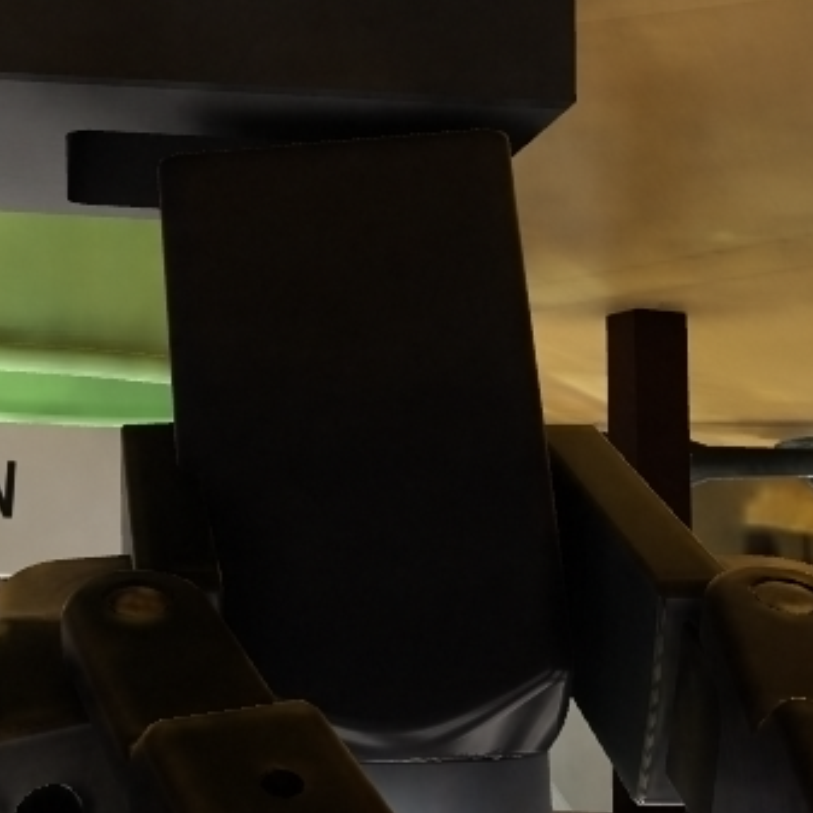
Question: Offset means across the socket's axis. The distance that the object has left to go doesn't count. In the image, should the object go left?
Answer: Yes

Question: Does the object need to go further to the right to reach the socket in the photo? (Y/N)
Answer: N

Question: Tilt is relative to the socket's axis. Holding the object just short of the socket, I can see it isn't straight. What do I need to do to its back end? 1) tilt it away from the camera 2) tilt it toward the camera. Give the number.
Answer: 1

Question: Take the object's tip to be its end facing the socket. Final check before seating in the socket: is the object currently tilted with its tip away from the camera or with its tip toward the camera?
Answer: It is tilted with its tip 3° away from the camera.

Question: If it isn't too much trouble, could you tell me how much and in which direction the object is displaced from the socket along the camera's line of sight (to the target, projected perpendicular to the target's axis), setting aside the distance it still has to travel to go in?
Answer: 14.3 mm toward the camera

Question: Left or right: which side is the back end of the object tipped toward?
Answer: Right
